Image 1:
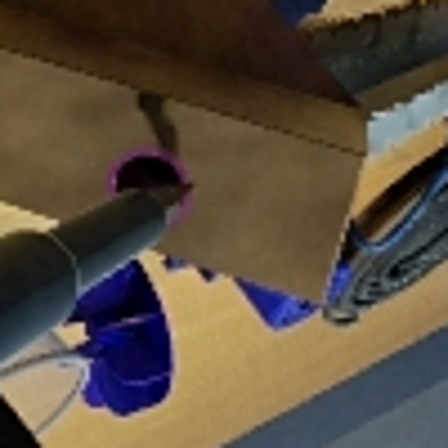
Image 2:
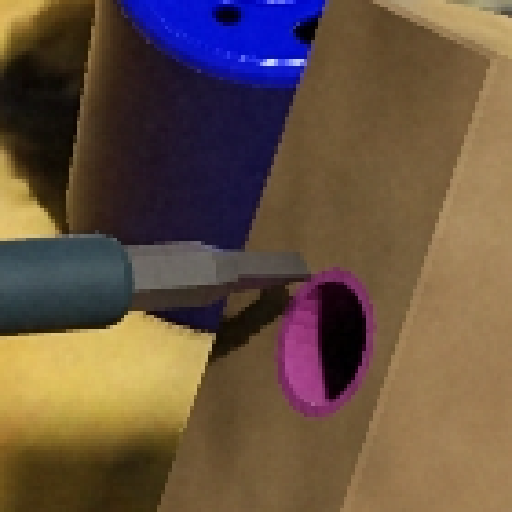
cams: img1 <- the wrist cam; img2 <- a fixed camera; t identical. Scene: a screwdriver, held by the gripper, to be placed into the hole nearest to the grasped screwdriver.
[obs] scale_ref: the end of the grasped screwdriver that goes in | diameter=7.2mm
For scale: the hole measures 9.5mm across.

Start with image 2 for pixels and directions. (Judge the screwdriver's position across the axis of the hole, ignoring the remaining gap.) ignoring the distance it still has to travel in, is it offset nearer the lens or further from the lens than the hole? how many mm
further from the lens, 2 mm

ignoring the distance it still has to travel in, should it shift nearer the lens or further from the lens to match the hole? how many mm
nearer the lens, 2 mm

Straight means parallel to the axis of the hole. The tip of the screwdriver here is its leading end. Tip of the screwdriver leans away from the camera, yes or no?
No

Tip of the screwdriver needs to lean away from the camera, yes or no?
Yes

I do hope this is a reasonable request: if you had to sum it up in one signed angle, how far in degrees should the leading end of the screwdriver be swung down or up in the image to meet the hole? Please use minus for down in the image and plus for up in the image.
-14°

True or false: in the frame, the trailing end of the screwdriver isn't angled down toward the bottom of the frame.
False

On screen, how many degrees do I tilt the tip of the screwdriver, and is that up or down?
14°, down

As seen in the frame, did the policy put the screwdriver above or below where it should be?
Above

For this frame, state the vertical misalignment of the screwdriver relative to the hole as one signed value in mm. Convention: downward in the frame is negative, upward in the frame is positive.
+5 mm

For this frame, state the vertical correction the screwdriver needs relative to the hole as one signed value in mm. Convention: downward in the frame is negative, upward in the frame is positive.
-5 mm
